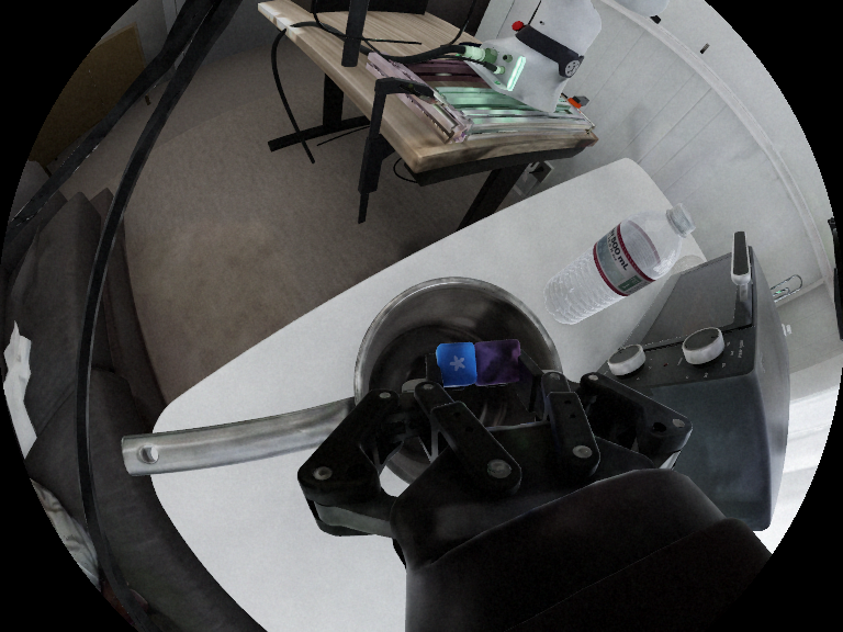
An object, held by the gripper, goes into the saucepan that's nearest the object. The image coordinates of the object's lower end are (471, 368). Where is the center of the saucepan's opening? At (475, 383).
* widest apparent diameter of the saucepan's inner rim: 212 px
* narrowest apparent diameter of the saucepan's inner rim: 197 px
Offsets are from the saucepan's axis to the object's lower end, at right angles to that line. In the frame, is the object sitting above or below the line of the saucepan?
Above
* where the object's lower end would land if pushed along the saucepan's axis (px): (466, 370)
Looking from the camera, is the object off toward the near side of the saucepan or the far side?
Near side
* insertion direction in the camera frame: [-0.24, 0.33, 0.91]
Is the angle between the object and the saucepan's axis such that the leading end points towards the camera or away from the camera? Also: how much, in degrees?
away, 14 degrees
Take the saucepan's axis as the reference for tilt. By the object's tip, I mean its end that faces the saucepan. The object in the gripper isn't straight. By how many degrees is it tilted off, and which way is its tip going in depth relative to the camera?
14°, tip away from the camera
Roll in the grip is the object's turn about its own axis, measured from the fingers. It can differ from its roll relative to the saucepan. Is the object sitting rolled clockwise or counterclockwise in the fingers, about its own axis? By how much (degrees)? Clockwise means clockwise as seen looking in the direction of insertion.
counterclockwise, 1 degree
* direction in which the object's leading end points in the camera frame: [0.00, 0.30, 0.95]
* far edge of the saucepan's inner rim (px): (553, 351)
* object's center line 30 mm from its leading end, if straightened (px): (493, 358)
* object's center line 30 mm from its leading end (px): (481, 361)
